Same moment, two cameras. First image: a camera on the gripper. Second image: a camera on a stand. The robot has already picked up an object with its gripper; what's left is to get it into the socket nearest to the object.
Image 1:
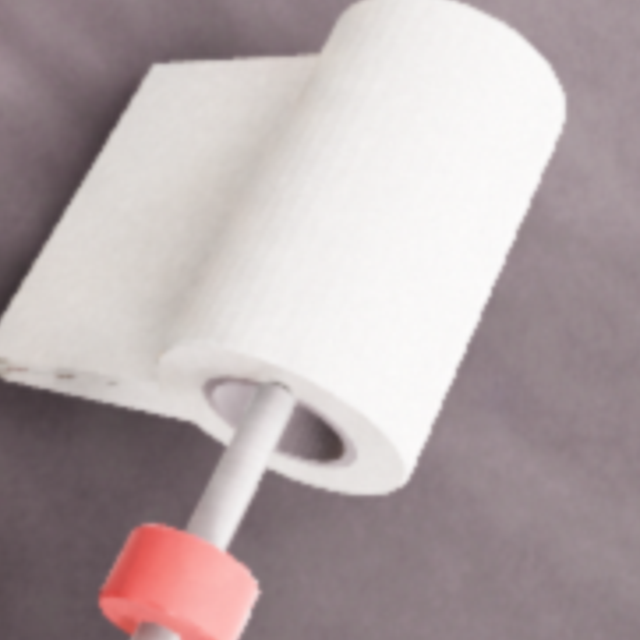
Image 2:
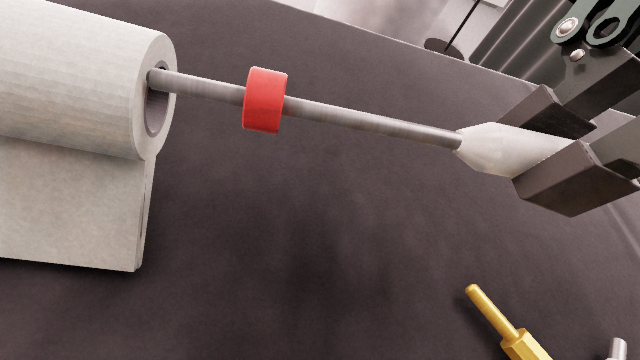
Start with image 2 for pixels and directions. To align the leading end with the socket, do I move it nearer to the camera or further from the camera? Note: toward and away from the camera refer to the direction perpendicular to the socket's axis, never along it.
Further
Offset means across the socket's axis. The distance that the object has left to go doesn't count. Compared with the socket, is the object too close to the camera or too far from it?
Too close
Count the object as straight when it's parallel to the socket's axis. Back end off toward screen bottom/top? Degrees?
Toward screen top, 1.9°
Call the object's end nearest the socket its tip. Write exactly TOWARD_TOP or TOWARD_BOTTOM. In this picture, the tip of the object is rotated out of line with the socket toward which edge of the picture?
TOWARD_BOTTOM
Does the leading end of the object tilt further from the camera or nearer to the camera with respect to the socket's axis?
Further
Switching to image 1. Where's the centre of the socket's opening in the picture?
x=279, y=423
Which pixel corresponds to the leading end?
x=279, y=387
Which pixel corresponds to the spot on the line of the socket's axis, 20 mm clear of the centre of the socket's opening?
x=201, y=581
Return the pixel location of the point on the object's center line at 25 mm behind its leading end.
x=178, y=595
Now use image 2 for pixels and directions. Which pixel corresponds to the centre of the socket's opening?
x=158, y=100
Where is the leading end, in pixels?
x=148, y=77
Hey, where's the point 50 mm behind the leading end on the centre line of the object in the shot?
x=368, y=122
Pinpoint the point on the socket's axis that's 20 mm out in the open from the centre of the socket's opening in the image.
x=240, y=118
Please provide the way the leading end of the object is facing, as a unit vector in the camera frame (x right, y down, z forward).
[-0.97, -0.16, -0.17]
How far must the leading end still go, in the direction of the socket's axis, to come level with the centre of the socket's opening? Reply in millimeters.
0.3 mm
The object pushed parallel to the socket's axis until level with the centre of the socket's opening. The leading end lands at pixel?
x=147, y=77
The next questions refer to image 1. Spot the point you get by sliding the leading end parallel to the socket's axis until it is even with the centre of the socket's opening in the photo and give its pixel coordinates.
x=281, y=385
